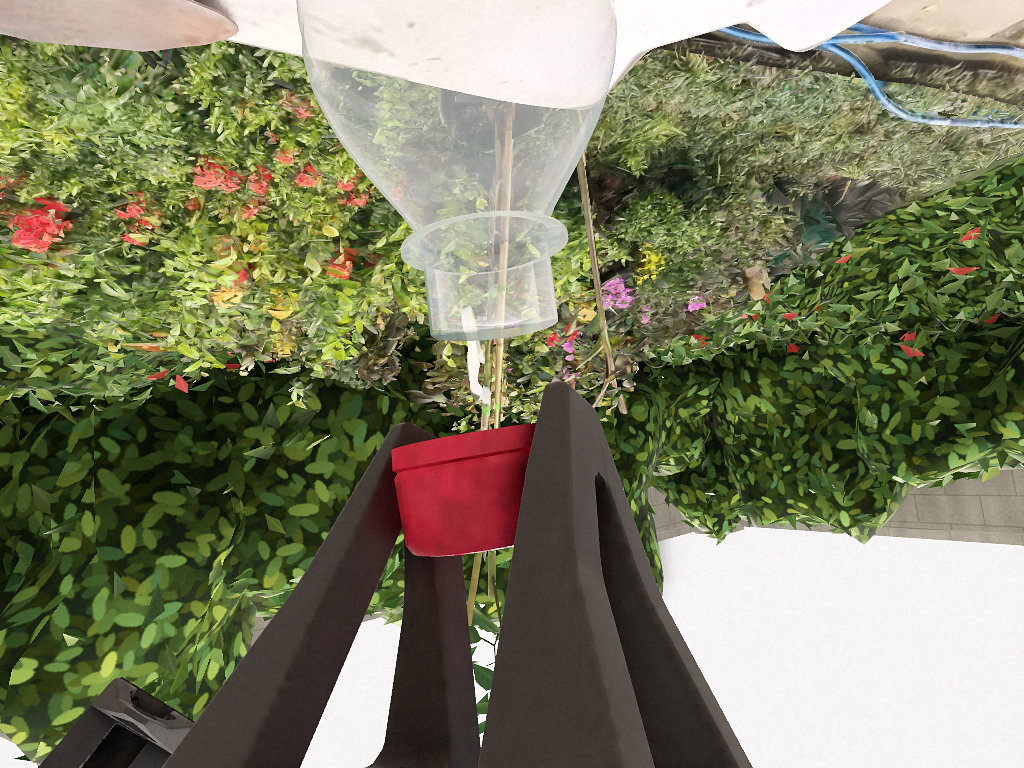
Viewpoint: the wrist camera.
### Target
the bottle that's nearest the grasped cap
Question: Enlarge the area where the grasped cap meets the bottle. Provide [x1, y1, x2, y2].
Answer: [290, 250, 620, 580]
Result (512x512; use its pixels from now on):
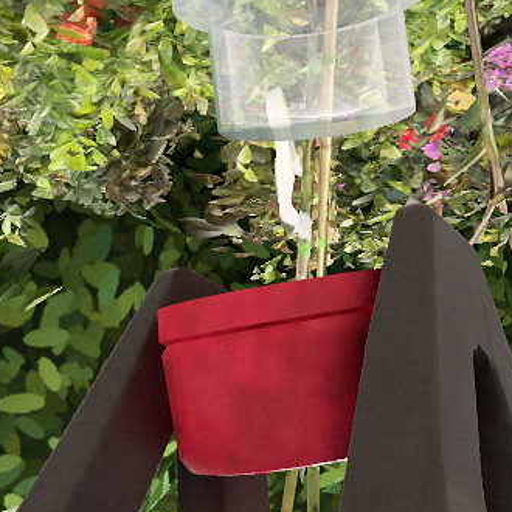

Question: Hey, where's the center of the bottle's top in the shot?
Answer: (317, 121)

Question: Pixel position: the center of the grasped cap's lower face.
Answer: (296, 288)

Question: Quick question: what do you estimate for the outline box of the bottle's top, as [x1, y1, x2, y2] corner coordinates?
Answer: [217, 97, 415, 141]

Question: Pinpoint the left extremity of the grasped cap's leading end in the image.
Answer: (158, 311)

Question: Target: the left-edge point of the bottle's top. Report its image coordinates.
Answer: (217, 132)

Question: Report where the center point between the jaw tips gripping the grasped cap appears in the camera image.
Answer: (311, 255)

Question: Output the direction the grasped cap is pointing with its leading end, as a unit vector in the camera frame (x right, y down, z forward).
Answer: [-0.17, -0.98, 0.13]

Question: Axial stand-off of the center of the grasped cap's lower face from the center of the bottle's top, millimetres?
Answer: 21 mm

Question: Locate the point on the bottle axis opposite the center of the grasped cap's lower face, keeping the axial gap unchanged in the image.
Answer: (336, 285)

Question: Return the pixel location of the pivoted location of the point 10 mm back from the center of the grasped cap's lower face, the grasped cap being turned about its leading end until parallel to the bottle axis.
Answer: (306, 376)

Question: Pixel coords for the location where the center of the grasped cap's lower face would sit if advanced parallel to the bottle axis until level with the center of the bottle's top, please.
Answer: (276, 112)

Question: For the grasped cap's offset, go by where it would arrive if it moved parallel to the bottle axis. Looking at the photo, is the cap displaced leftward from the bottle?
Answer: Yes

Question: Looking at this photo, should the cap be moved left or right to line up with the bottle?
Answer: It should be moved right.

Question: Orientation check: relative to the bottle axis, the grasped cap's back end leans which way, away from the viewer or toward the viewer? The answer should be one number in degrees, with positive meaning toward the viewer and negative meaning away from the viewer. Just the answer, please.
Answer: 2.2

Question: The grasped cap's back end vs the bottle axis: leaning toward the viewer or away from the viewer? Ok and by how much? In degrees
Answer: toward, 2.2°

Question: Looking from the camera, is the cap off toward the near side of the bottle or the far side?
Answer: Near side
